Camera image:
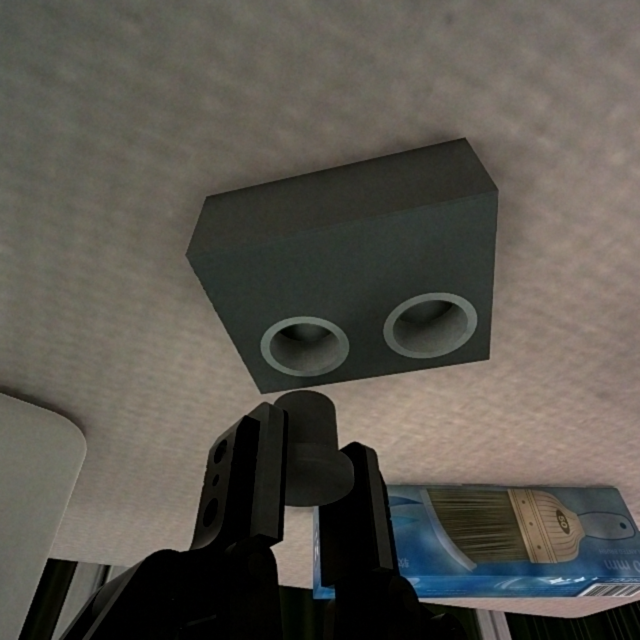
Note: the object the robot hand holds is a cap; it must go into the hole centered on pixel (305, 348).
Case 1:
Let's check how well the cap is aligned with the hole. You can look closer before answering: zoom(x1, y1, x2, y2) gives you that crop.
zoom(170, 260, 420, 510)
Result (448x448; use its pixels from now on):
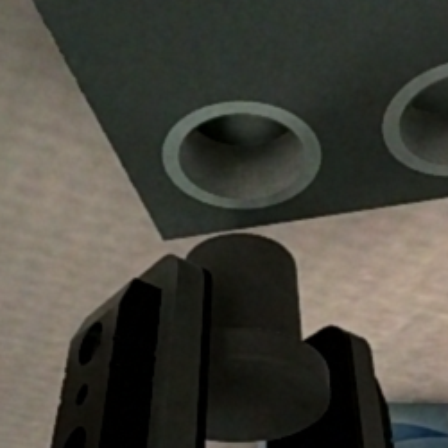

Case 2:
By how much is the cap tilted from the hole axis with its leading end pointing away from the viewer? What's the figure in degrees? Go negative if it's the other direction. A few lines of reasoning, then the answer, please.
Leading end at (239, 263)
20 mm back along its center line: (238, 362)
If it were straight, that would be at (237, 362)
The difference has a component of 0.0 px away from the viewer
At about 2.92 px/mm, that's 0.0 / 2.92 = 0.0 mm
Its back end leans asin(0.0 / 20) = 0° that way
Answer: 0

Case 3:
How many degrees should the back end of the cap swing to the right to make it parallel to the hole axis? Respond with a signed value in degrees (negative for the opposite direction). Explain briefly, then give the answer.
Leading end at (239, 263)
20 mm back along its center line: (238, 362)
If it were straight, that would be at (237, 362)
The difference has a component of 0.3 px to the right
At about 5.91 px/mm, that's 0.3 / 5.91 = 0.1 mm
Its back end leans asin(0.1 / 20) = 0° that way
Answer: 0

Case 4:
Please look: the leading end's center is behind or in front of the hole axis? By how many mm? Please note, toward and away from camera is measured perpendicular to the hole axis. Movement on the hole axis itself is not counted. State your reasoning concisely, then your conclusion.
Leading end at (239, 263), hole at (241, 158)
Gap along the axis ≈ 12.4 mm
Pushed straight in, it lands at (240, 211)
Its miss has a component of 52.6 px away from the viewer
Scale that way ≈ 3.38 px/mm
Offset = 52.6 / 3.38 = 15.6 mm
Answer: 15.6 mm behind

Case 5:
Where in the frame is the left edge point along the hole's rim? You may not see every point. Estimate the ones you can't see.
(178, 157)

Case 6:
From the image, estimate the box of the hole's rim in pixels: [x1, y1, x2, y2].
[177, 113, 305, 199]

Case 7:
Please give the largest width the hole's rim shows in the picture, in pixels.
127

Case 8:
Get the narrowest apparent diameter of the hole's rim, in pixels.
86

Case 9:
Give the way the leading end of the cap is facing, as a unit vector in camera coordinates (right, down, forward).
[-0.01, -0.69, 0.72]

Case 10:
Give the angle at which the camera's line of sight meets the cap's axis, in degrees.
55

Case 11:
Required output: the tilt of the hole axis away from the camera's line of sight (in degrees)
48

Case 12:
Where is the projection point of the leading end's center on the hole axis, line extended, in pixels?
(240, 211)

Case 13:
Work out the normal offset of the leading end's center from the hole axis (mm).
15.5
